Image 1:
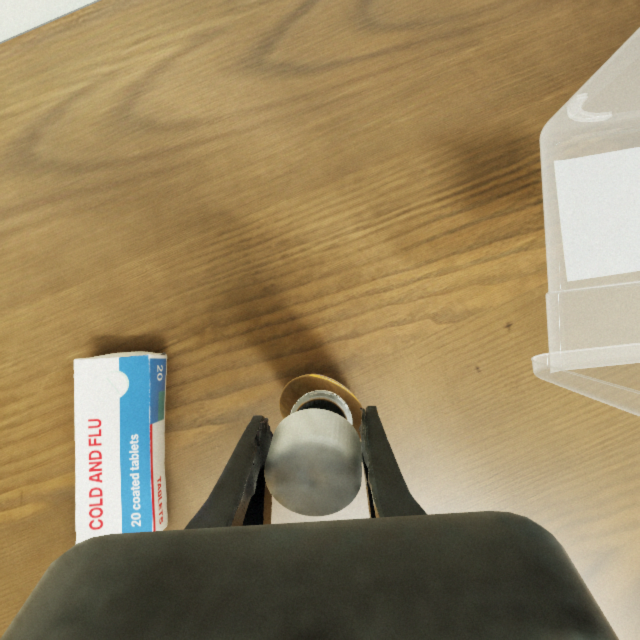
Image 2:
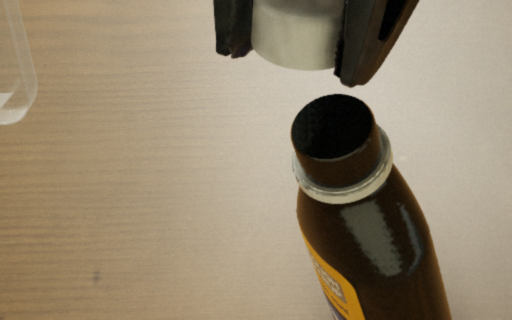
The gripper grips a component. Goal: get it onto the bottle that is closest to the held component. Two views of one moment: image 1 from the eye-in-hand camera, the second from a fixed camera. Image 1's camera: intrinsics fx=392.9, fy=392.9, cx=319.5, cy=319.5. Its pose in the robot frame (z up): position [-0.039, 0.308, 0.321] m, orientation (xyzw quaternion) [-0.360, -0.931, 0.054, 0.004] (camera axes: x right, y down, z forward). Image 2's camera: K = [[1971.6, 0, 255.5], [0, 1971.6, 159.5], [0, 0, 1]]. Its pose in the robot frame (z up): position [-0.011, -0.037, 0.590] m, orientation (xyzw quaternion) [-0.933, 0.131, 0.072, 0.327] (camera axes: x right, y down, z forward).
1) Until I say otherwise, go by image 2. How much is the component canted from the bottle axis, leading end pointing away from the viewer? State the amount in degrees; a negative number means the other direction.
-16
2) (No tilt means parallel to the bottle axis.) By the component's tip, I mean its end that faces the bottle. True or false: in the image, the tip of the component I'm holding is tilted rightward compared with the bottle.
False
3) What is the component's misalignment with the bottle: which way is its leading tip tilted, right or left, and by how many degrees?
Left, 18 degrees
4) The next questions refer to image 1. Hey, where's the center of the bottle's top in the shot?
(319, 427)
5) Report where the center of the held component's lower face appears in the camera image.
(316, 447)
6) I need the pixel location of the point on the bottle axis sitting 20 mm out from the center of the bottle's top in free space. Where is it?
(317, 436)
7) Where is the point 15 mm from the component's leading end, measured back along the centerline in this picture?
(312, 478)
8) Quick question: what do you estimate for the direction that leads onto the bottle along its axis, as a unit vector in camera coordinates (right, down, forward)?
[0.03, 0.10, 0.99]
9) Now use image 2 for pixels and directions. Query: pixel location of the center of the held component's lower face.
(306, 42)
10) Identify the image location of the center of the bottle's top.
(332, 126)
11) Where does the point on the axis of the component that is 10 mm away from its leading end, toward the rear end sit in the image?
(307, 11)
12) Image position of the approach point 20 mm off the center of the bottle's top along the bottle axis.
(318, 83)
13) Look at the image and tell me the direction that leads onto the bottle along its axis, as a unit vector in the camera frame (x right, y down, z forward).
[0.22, 0.59, 0.78]
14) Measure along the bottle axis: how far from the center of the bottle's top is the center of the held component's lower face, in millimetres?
37.6 mm
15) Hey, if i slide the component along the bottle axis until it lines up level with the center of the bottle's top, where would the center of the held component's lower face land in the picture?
(332, 125)
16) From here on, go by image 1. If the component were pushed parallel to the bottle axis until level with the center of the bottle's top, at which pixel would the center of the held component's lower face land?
(319, 428)
